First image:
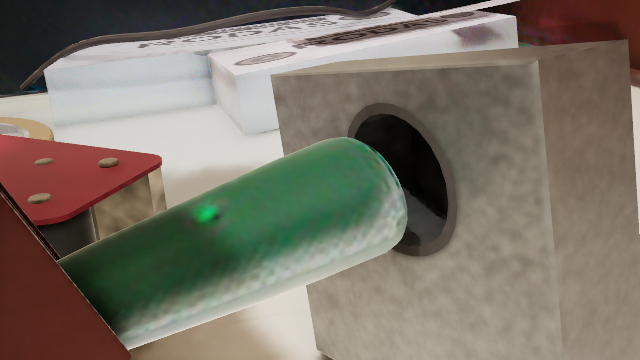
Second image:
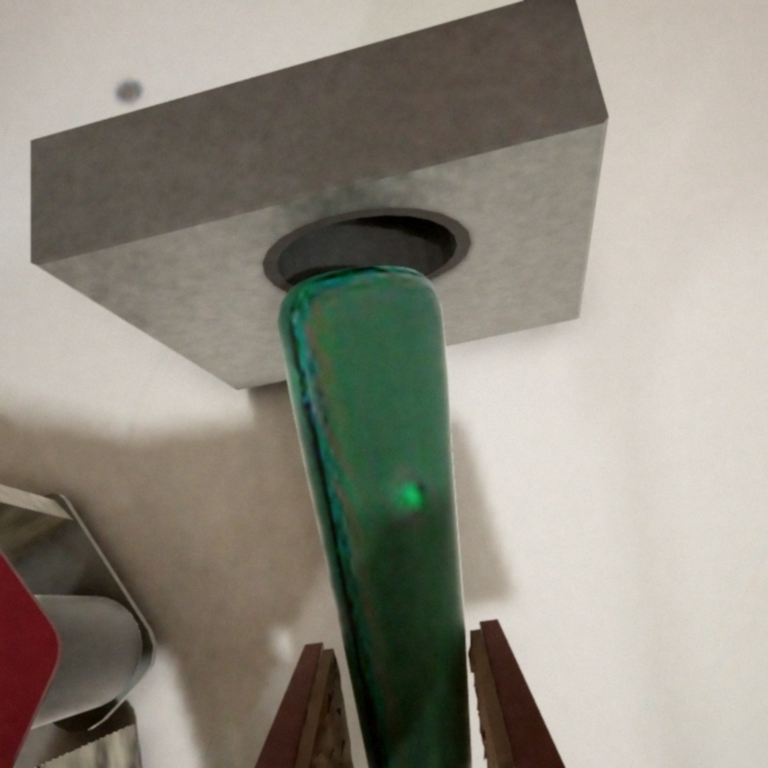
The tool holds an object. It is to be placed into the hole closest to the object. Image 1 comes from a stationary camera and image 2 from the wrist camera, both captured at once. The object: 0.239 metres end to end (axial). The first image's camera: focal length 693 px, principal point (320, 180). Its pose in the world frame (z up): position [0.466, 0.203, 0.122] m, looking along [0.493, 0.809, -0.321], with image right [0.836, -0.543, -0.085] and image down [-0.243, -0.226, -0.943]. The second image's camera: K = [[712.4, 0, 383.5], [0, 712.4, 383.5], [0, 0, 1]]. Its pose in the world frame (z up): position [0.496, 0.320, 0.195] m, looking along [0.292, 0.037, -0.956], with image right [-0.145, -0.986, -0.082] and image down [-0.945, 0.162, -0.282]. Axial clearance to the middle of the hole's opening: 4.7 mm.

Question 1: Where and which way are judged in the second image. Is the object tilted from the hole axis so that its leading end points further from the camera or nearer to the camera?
nearer
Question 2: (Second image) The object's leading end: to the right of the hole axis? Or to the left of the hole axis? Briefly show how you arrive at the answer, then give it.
Leading end at (355, 286), hole at (367, 258)
Gap along the axis ≈ 4.7 mm
Pushed straight in, it lands at (352, 265)
Its miss has a component of 15.9 px to the left
Scale that way ≈ 5.07 px/mm
Offset = 15.9 / 5.07 = 3.1 mm
Answer: left
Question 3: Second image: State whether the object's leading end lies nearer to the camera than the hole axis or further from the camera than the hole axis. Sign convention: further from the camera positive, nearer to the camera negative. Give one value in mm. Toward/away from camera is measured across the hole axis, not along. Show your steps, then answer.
The second image: leading end at (355, 286), hole at (367, 258)
The first image: leading end at (371, 189), hole at (395, 181)
Let g be the gap along the axis, d the offset away from the second image's camera, and s the offset to the right in the second image
s ≈ -3.1 mm
In the second image it looks 5.0 mm out along the axis: 0.89 g + 0.45 d + 0.01 s = 5.0
In the first image it looks 0.3 mm across the axis (down is positive): 0.89 d + 0.45 s = 0.3
Solving: g = 4.7 mm, d = 1.9 mm
Answer: +1.9
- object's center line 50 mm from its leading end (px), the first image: (175, 272)
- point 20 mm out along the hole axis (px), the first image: (324, 203)
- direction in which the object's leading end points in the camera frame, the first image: [0.83, -0.33, 0.45]
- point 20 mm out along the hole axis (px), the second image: (382, 354)
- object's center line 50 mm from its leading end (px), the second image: (392, 545)
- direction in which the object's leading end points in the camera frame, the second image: [-0.14, -0.97, 0.20]
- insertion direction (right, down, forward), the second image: [-0.14, -0.95, 0.29]
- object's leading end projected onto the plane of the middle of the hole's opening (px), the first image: (387, 184)
